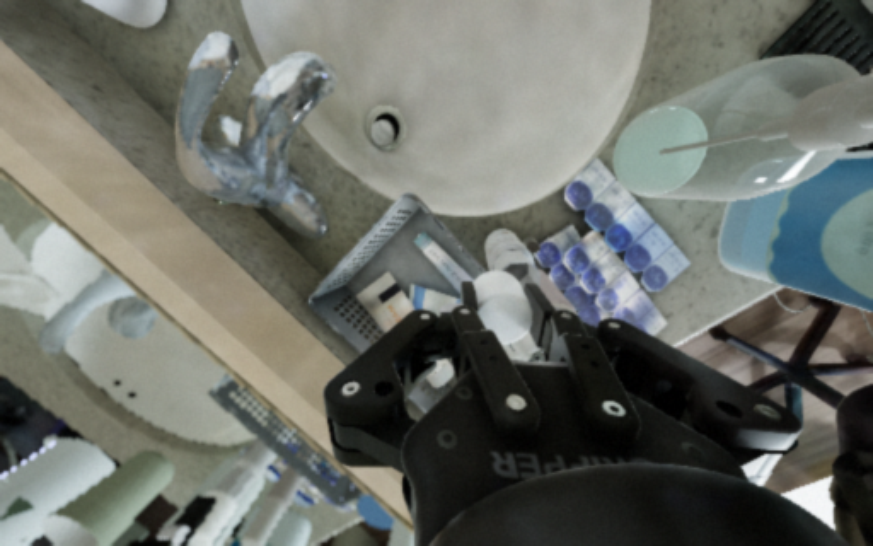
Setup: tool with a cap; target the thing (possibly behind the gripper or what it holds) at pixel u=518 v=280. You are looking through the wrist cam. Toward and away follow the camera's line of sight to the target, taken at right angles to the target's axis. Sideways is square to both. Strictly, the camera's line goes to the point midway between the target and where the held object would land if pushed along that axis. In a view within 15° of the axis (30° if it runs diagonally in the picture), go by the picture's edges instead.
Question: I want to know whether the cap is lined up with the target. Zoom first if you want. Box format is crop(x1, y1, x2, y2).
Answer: crop(420, 220, 600, 400)
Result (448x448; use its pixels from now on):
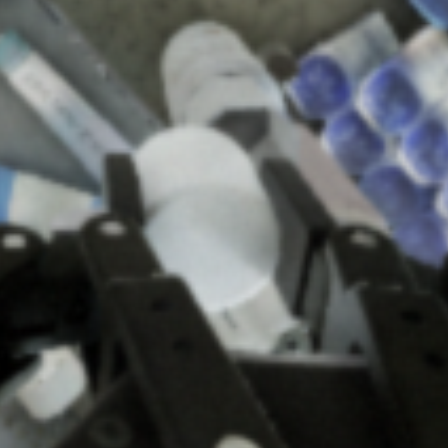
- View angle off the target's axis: 21°

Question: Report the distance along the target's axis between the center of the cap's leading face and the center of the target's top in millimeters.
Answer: Can't tell exactly at this size: probably 0 to 18 mm. A closer look would settle it.
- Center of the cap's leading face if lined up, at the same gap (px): (248, 157)
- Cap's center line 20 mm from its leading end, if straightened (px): (194, 214)
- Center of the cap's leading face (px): (187, 184)
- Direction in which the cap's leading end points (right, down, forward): [0.07, -0.36, 0.93]

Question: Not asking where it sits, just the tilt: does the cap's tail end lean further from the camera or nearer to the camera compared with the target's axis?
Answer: Further

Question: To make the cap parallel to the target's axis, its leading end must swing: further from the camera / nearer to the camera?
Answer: Further

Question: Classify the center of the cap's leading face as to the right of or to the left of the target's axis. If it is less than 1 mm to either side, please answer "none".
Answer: Left
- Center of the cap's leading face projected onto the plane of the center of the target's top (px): (185, 178)
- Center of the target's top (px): (246, 151)
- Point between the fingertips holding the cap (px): (190, 189)
